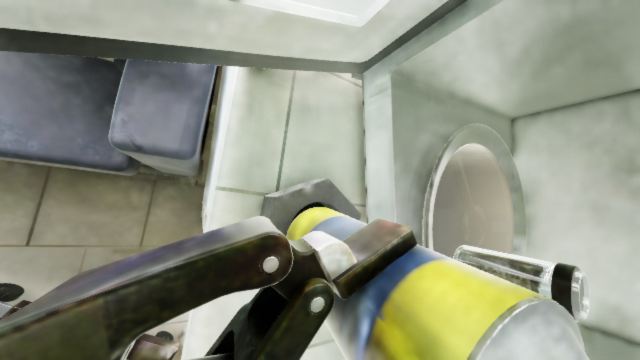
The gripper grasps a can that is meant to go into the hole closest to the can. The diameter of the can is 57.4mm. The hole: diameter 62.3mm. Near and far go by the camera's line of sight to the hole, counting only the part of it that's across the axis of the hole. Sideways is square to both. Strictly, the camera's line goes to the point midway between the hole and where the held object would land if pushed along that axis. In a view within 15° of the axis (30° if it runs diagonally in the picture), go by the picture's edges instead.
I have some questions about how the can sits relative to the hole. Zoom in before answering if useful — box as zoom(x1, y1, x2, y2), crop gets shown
zoom(180, 20, 520, 360)
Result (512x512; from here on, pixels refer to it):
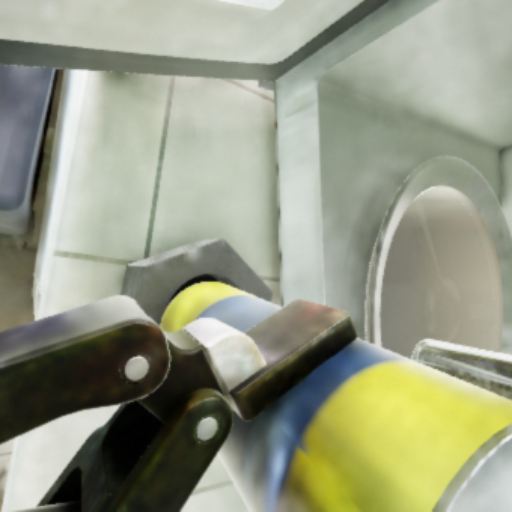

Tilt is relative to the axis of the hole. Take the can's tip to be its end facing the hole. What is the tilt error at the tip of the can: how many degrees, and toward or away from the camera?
7° away from the camera

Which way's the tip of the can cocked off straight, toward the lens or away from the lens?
Away

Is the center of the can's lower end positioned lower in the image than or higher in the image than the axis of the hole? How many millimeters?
3.1 mm lower

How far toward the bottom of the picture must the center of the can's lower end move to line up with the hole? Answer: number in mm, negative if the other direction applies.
-3.1

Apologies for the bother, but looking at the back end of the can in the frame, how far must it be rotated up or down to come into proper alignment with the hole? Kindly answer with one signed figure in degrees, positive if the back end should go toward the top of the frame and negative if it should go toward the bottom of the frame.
+8°

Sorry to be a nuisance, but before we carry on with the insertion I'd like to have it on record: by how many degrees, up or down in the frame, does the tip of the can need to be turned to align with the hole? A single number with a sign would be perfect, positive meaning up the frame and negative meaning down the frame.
-8°

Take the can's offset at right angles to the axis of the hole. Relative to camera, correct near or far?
Far

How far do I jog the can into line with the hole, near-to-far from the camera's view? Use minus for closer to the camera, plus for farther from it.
+4.4 mm
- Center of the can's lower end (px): (206, 329)
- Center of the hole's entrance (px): (209, 325)
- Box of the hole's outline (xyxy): [161, 273, 250, 377]
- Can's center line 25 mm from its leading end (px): (223, 344)
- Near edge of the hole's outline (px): (165, 308)
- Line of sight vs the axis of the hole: 32°
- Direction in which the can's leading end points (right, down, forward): [-0.36, -0.03, 0.93]
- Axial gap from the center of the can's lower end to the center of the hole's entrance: 6.0 mm
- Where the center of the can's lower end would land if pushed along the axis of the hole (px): (201, 327)
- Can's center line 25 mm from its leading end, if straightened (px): (231, 339)
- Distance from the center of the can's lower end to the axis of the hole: 5.4 mm
